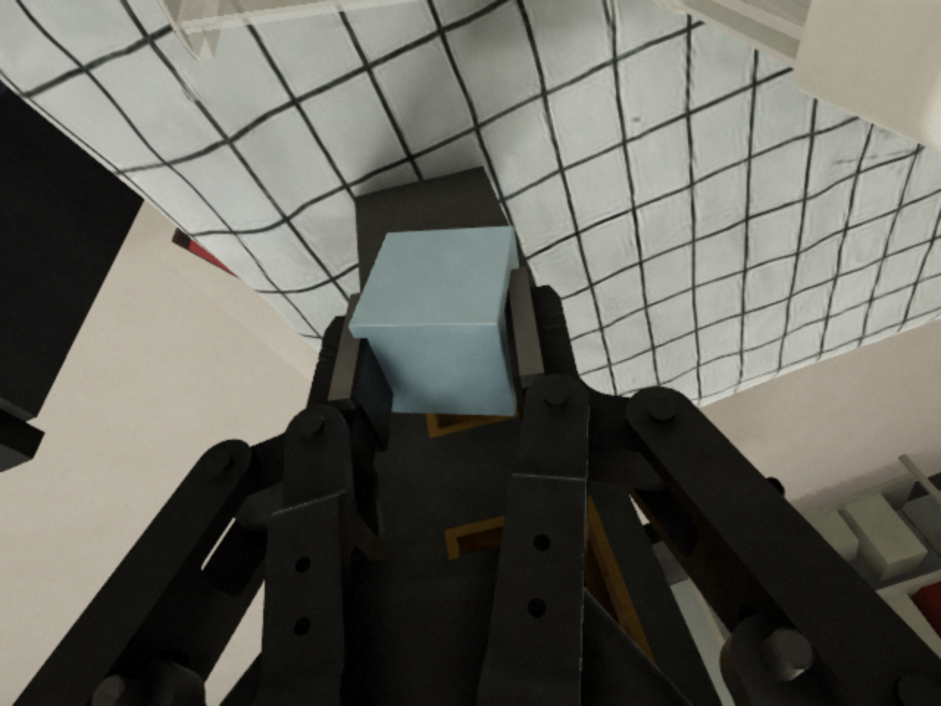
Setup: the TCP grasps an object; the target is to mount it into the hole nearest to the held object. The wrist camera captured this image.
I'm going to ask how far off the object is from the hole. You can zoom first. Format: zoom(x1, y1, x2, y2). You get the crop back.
zoom(210, 150, 630, 570)
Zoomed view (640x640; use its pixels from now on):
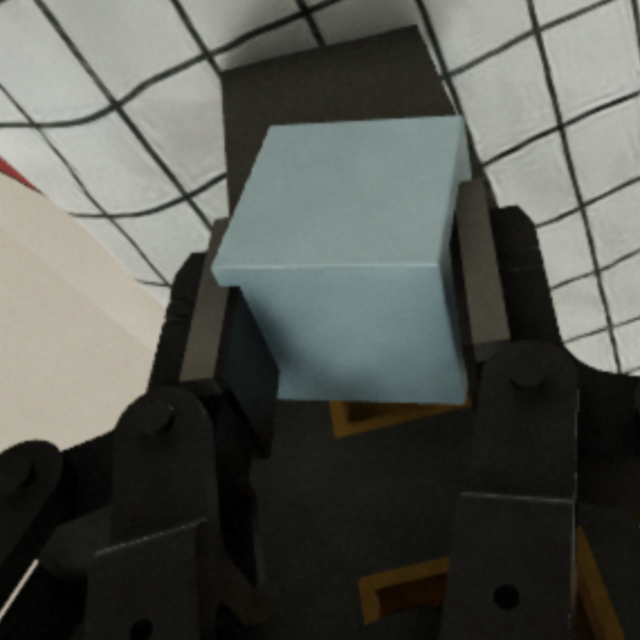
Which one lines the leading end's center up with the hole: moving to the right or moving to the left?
Right
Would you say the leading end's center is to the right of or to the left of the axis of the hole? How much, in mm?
Left, 5.2 mm
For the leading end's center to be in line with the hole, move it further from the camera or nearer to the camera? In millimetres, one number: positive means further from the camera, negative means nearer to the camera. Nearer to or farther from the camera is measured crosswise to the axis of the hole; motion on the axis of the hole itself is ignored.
19.9
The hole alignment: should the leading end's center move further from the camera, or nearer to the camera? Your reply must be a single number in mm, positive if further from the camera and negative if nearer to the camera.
19.9
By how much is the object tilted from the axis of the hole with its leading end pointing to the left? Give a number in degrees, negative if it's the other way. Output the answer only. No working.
-2
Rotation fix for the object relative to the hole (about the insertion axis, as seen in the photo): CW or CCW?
CCW
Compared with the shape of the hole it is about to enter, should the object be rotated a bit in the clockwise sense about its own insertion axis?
No
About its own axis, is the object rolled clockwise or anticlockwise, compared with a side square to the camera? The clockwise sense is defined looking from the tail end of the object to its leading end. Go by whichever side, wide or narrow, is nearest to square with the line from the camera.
Clockwise
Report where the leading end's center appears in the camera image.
[384, 325]
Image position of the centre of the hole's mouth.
[412, 340]
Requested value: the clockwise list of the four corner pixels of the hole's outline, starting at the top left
[324, 302], [469, 268], [512, 384], [346, 424]
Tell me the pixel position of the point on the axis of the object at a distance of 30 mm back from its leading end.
[350, 210]
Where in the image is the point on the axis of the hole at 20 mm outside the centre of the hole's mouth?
[400, 282]
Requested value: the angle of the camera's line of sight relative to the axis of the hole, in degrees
41°
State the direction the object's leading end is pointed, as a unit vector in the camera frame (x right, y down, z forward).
[0.17, 0.65, 0.74]
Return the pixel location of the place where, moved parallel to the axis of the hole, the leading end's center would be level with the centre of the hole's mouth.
[404, 412]
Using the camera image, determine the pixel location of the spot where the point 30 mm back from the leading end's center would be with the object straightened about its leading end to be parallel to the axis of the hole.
[356, 206]
